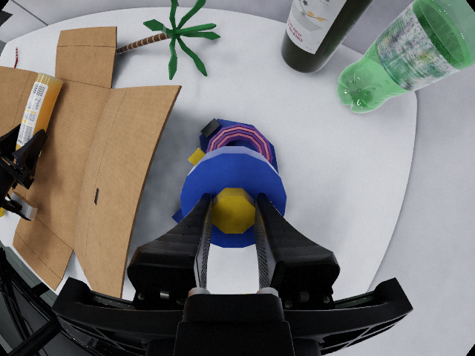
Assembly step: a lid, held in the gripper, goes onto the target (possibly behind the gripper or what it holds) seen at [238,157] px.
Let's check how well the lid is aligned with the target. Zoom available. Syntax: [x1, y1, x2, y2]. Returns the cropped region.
[150, 60, 350, 260]
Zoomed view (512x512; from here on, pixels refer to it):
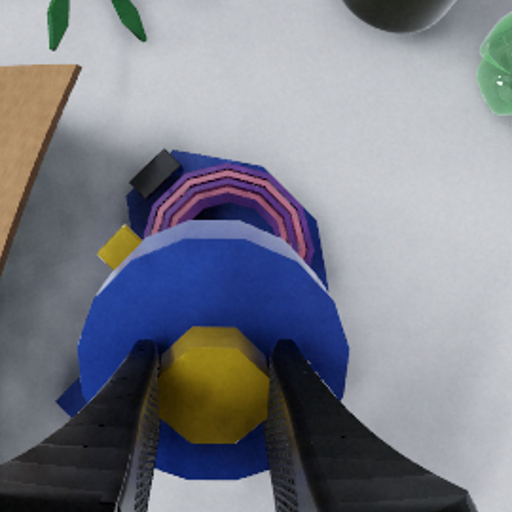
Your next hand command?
Swing the lid's back end 2.8° to the left and 16.5° toward the top of the picture, pivoting on its lower end. Shift the lid 3.3 mm to the right and 28.1 mm toward the top of the picture. Then slide it straight on.
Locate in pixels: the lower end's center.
(213, 334)
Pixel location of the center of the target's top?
(226, 248)
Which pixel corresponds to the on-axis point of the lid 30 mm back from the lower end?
(213, 380)
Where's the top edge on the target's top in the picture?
(226, 163)
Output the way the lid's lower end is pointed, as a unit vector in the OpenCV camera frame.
[-0.02, -0.32, 0.95]
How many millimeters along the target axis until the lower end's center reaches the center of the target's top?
Unclear when looking along the axis: probably 13 to 33 mm. A side view would help.
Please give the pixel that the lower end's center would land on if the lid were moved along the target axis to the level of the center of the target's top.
(217, 326)
